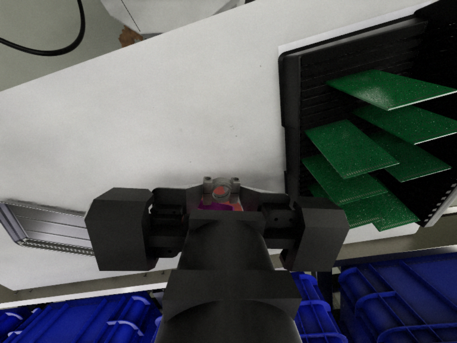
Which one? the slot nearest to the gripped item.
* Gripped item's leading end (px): [219, 202]
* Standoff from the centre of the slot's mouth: 15.6 mm
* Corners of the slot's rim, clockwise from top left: [199, 199], [232, 205], [233, 214], [197, 208]

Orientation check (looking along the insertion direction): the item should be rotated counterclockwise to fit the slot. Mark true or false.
False

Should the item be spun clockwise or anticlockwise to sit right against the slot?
clockwise

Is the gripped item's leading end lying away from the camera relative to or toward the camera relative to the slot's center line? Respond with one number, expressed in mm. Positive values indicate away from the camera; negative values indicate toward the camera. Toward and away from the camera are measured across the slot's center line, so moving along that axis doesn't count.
-5.2

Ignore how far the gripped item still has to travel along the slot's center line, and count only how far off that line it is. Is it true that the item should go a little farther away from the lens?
Yes
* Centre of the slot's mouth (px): [216, 207]

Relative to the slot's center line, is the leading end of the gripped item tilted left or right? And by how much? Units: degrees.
9.1° right
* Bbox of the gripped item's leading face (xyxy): [202, 198, 237, 205]
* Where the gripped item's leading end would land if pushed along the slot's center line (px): [217, 210]
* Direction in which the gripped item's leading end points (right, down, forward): [-0.10, 0.88, 0.46]
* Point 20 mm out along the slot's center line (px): [219, 196]
